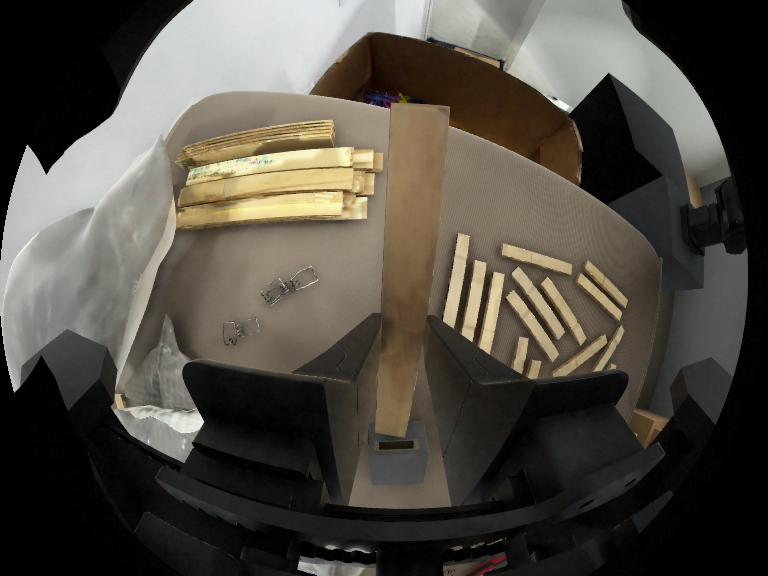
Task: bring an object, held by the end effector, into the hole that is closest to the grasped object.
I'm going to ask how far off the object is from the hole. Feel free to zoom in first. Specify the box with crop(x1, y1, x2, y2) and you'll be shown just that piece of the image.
crop(320, 330, 450, 460)
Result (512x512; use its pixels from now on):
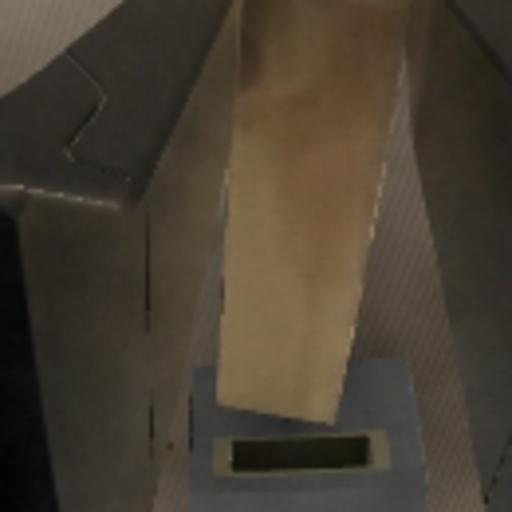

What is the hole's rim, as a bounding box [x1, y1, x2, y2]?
[230, 434, 373, 472]

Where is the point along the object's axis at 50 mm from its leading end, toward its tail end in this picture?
(301, 208)

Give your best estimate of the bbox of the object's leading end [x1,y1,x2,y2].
[216, 391, 336, 424]

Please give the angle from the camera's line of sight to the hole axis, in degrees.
34°

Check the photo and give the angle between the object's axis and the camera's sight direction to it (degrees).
31°

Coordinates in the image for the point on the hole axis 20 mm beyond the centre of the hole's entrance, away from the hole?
(302, 383)

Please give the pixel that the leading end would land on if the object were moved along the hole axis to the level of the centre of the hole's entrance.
(277, 440)

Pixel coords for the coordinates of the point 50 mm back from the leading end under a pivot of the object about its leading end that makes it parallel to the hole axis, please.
(272, 182)

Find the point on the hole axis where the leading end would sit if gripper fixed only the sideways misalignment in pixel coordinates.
(301, 422)

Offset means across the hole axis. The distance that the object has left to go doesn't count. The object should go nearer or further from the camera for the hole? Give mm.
Nearer, 2.8 mm.

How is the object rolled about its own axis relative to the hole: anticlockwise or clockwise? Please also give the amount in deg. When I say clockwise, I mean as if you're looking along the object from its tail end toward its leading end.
clockwise, 12°

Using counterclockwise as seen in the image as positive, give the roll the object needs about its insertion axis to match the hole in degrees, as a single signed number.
12

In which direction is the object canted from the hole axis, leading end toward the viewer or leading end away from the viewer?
away

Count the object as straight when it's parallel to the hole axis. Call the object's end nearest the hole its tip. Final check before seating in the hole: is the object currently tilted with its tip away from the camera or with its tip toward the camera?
It is tilted with its tip 5° away from the camera.
